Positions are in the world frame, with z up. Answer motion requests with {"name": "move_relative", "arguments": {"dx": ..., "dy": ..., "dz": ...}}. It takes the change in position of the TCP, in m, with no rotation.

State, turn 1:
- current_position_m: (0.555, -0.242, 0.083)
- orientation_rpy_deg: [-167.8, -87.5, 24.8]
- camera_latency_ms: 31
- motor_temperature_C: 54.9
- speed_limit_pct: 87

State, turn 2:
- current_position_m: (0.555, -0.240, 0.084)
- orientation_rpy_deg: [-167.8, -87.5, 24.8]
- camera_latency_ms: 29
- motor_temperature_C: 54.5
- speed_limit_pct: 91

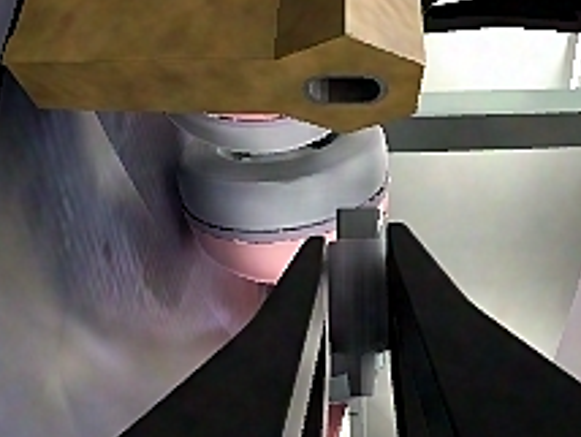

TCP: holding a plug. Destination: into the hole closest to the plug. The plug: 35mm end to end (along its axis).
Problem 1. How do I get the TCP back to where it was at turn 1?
{"name": "move_relative", "arguments": {"dx": 0.000, "dy": -0.002, "dz": -0.001}}
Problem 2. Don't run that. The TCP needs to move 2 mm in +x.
{"name": "move_relative", "arguments": {"dx": 0.002, "dy": 0.000, "dz": 0.000}}
